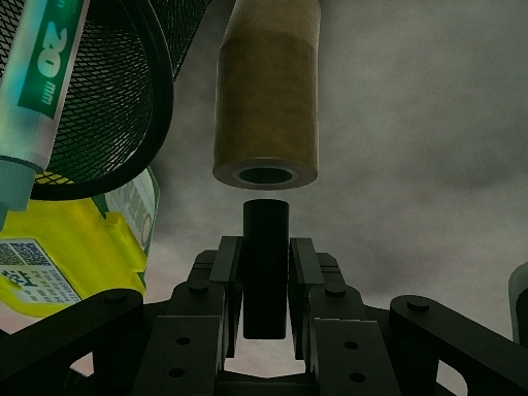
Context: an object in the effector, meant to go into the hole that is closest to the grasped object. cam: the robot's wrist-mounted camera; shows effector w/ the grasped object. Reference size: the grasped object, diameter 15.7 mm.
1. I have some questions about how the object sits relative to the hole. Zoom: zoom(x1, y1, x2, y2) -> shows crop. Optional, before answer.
zoom(140, 150, 370, 380)
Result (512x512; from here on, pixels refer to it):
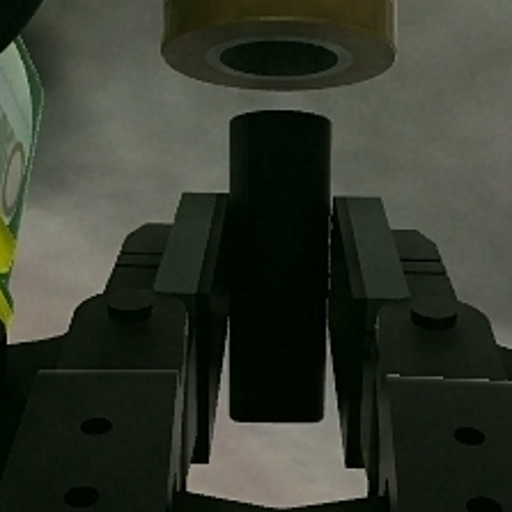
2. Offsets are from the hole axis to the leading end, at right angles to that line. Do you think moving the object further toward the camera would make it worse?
No
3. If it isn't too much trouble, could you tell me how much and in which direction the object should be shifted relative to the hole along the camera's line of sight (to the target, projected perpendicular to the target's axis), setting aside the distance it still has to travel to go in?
9.7 mm toward the camera
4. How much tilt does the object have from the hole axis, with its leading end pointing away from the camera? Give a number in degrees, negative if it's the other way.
0.0
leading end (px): (280, 122)
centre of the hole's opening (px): (279, 59)
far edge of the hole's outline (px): (278, 76)
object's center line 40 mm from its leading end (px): (276, 396)
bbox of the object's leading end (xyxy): [228, 109, 332, 134]
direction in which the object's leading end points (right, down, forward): [0.02, -0.97, 0.26]
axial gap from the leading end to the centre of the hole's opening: 0.70 cm
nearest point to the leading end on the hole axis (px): (278, 106)
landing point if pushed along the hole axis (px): (281, 78)
